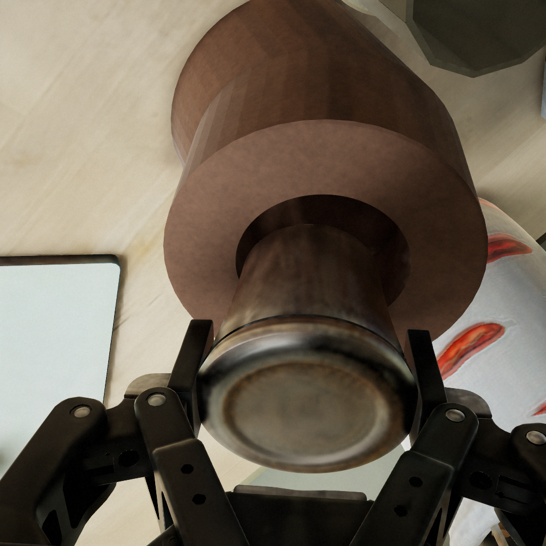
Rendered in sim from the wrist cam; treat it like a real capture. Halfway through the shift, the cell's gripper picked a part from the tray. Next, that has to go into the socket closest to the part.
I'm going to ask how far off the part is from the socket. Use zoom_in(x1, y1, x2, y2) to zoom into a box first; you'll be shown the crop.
zoom_in(160, 140, 490, 470)
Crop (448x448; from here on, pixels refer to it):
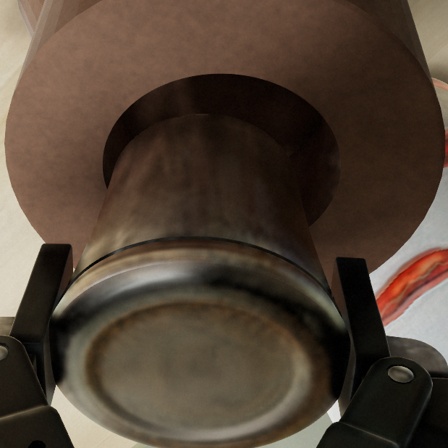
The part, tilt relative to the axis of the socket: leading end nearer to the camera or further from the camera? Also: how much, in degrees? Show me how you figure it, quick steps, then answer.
If it were straight, the part would be seen about 41° from end-on
It's seen about 40° from end-on
Its rear end leans 41 - 40 = 1° nearer to the camera, so its leading end points further from the camera
Answer: Further, 1°
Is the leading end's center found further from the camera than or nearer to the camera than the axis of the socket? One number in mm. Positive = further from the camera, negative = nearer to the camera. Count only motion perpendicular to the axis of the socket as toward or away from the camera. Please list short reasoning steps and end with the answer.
Leading end at (203, 187), socket at (220, 172)
Gap along the axis ≈ 2.2 mm
Pushed straight in, it lands at (203, 182)
Its miss has a component of 9.9 px further from the camera
Scale that way ≈ 2.9 px/mm
Offset = 9.9 / 2.9 = 3.4 mm
Answer: 3.4
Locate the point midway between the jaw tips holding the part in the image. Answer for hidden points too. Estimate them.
(200, 270)
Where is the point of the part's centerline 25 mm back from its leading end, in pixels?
(200, 253)
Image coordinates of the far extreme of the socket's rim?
(217, 256)
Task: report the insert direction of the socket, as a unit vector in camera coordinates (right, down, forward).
[0.07, -0.65, 0.76]
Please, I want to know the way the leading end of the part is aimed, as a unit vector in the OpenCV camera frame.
[0.07, -0.64, 0.77]
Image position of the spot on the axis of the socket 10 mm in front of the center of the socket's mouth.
(219, 197)
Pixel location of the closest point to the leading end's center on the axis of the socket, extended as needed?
(220, 177)
